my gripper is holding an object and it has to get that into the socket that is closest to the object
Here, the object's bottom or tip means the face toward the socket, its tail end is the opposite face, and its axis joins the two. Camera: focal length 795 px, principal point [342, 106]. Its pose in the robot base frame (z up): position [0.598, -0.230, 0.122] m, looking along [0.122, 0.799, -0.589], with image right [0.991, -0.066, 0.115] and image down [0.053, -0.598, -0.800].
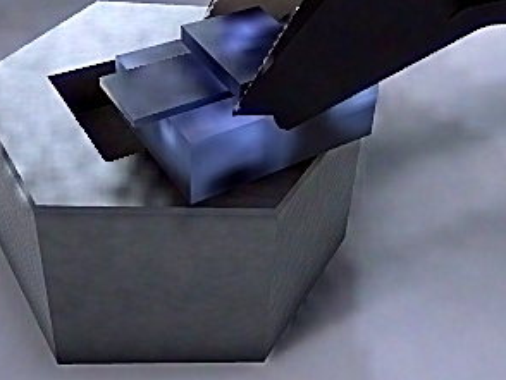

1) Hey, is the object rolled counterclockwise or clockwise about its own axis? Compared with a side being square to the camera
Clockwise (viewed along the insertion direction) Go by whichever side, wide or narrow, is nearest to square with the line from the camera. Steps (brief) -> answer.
Across its bottom, its midline runs from [153, 156] to [328, 96]
Square to the camera, that would run from [143, 120] to [347, 128]
So it's rolled about 32° counterclockwise
So: Counterclockwise

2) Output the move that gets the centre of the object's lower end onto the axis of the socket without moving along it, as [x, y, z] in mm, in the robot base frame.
[-10.0, 7.4, 0.0]

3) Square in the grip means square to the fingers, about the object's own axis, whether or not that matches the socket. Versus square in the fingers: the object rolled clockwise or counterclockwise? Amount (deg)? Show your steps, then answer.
Across its bottom, its midline runs from [153, 156] to [328, 96]
Square in the fingers, that would run from [143, 138] to [341, 111]
So it's rolled about 17° counterclockwise
So: Counterclockwise, 17 degrees

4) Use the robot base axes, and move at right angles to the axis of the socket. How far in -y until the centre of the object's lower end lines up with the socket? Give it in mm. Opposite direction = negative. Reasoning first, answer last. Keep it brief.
Move right ≈ -9.6 mm, along [1.00, 0.05, 0.00]
Move away from the camera ≈ 7.9 mm, along [-0.05, 1.00, 0.00]
y: -9.6 × 0.05 + 7.9 × 1.0 = 7.4 mm
So: -7.4

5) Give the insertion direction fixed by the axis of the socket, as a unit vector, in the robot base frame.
[0.00, 0.00, -1.00]

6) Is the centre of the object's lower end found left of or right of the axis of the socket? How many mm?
Right, 9.6 mm

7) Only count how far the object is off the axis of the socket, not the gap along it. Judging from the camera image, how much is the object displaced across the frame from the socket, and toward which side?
9.6 mm toward the right

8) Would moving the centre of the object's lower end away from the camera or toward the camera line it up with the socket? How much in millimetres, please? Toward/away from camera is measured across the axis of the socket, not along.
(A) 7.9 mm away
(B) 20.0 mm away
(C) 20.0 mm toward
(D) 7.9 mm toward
A

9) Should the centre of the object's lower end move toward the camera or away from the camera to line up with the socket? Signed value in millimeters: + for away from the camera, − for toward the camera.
7.9
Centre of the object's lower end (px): [246, 124]
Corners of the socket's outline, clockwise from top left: [46, 76], [225, 31], [297, 102], [106, 162]
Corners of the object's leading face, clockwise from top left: [119, 114], [290, 62], [371, 134], [190, 204]

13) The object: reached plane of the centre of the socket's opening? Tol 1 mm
Yes
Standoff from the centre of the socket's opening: 0.4 mm
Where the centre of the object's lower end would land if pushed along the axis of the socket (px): [246, 126]
